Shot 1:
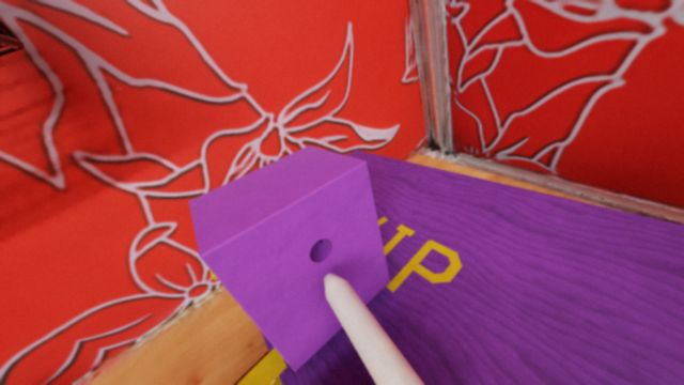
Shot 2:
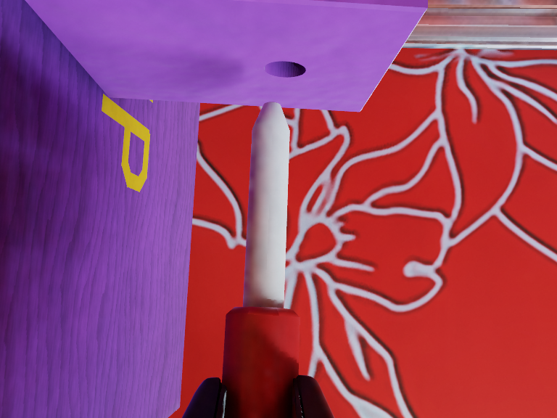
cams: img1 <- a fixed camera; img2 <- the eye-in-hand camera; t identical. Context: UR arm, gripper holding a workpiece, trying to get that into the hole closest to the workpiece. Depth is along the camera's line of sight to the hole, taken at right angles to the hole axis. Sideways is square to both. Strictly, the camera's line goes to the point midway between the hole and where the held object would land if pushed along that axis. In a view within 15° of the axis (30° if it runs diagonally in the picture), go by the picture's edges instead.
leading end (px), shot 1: (328, 277)
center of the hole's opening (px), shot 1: (321, 250)
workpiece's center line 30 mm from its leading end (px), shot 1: (389, 368)
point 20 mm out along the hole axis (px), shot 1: (357, 284)
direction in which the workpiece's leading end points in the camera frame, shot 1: [-0.48, -0.35, 0.80]
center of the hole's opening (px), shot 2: (284, 69)
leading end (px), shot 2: (272, 104)
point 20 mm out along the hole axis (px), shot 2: (280, 157)
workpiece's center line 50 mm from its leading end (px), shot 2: (261, 345)
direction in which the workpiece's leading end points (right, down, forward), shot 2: [0.04, -0.97, 0.24]
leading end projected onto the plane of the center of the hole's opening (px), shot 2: (274, 61)
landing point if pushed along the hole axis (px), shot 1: (314, 262)
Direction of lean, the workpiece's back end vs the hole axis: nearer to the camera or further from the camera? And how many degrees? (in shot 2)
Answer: nearer, 7°
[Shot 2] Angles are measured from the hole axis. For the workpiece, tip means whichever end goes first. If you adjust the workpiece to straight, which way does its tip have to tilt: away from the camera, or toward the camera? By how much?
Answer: Toward the camera, 7 degrees
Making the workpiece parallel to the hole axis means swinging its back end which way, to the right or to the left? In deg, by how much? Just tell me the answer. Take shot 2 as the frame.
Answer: 0°
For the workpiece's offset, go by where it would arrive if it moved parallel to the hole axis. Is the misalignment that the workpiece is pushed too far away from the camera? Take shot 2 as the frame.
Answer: No
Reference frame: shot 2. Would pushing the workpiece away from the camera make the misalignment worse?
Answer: No
